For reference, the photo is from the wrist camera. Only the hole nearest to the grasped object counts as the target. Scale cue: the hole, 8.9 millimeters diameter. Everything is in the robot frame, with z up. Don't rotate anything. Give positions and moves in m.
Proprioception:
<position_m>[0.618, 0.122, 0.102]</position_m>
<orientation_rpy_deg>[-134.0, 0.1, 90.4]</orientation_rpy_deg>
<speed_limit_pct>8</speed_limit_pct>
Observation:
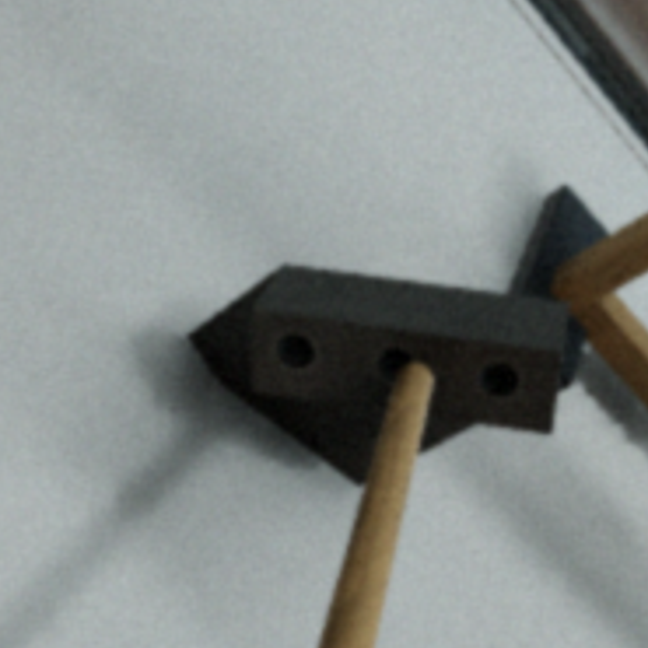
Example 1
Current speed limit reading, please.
8%

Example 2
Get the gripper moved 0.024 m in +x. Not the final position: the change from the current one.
[0.024, 0.000, 0.000]
